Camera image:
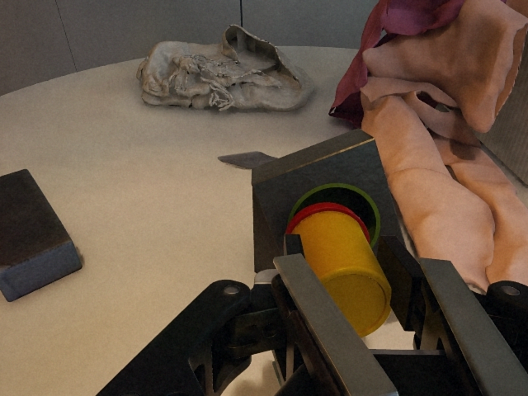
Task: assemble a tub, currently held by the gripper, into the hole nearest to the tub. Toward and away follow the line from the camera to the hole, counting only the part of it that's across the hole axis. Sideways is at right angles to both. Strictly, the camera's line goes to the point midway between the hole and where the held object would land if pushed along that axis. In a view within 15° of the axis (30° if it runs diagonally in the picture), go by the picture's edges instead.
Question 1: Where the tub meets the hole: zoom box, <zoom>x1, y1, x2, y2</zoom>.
<zoom>190, 160, 380, 350</zoom>
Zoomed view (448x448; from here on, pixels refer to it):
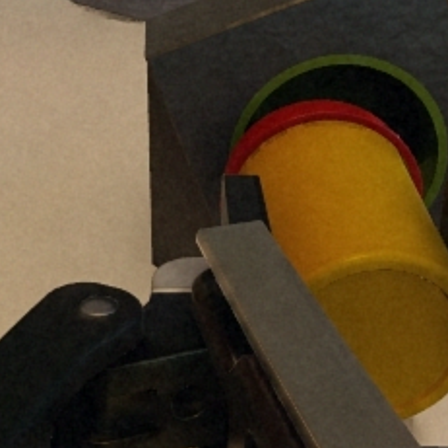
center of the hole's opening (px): (338, 160)
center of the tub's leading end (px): (314, 184)
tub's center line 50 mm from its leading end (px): (364, 320)
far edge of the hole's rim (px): (373, 241)
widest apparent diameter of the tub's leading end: 187 px
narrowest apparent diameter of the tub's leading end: 162 px
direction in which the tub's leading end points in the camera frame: [-0.03, -0.38, 0.92]
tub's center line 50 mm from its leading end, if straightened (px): (361, 305)
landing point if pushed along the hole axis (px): (312, 180)

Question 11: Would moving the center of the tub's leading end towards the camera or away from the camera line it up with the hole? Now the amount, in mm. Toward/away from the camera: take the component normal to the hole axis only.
towards, 2.3 mm

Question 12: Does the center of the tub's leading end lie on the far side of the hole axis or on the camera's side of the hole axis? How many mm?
far side, 2.3 mm

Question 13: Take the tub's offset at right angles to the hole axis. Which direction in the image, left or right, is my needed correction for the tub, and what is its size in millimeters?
Right, 7.1 mm

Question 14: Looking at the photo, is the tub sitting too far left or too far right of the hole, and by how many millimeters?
Too far left, 7.1 mm

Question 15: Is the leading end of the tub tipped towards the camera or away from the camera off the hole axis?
towards
